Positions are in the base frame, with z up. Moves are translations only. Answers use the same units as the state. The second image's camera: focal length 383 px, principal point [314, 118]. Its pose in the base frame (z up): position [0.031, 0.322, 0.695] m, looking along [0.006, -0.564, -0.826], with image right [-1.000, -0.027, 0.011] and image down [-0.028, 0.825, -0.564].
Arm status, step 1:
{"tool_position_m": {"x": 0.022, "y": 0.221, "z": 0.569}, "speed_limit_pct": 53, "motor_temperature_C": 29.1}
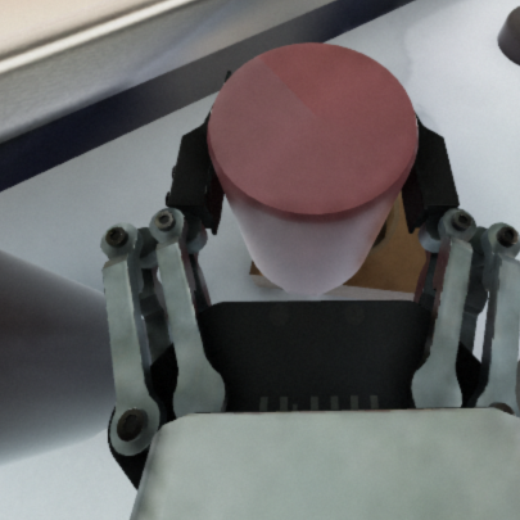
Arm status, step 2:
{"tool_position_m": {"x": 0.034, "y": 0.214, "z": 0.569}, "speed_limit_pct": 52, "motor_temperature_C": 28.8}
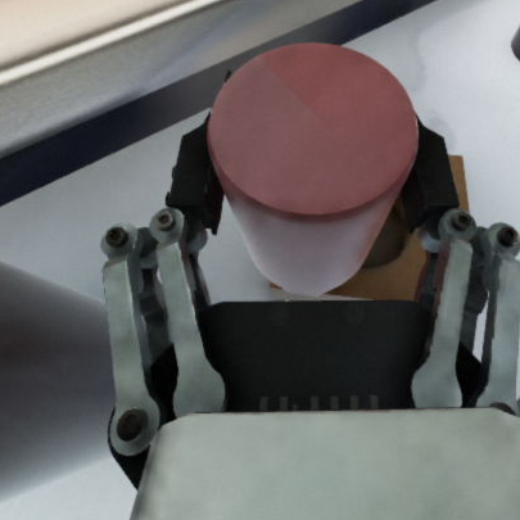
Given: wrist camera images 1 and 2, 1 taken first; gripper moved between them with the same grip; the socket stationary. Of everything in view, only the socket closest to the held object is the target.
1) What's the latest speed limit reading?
52%
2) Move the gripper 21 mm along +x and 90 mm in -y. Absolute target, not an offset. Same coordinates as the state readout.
{"x": 0.055, "y": 0.124, "z": 0.569}
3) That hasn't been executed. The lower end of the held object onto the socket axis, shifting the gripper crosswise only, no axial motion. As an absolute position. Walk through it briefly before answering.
Now at {"x": 0.034, "y": 0.214, "z": 0.569}
Move by {"x": -0.035, "y": -0.023, "z": 0.000}
x: 0.034 - 0.035 = -0.001
y: 0.214 - 0.023 = 0.191
z: 0.569 + 0.000 = 0.569
So: {"x": -0.001, "y": 0.191, "z": 0.569}
